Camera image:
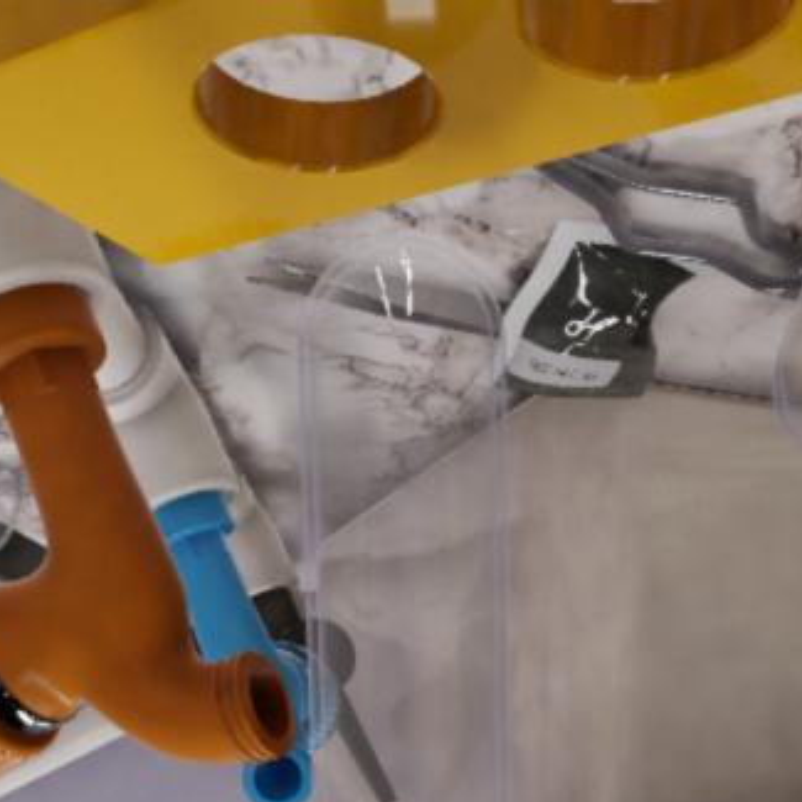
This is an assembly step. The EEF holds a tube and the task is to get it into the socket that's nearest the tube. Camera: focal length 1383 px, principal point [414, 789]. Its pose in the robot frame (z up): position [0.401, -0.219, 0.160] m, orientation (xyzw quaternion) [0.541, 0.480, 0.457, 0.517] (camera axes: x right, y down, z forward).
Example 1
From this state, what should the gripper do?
Swing the tube's tail end 11° nearer to the camera, pivoting on its leading end. Shift the tube 7.5 mm to the left and 4.7 mm nearer to the camera. Then slide it straight in.
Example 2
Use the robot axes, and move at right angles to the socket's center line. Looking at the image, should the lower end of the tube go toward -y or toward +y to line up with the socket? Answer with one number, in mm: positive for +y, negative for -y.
-6.6
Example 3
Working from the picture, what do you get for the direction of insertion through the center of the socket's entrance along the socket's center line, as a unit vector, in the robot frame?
[0.00, 0.00, -1.00]
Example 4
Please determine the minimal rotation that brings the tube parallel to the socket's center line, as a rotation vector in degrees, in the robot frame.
[0, -11, 0]
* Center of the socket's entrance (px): [318, 109]
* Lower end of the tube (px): [399, 239]
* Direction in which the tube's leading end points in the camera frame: [-0.02, -0.99, -0.14]
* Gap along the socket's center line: 9.6 mm
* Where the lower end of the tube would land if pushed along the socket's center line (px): [399, 138]
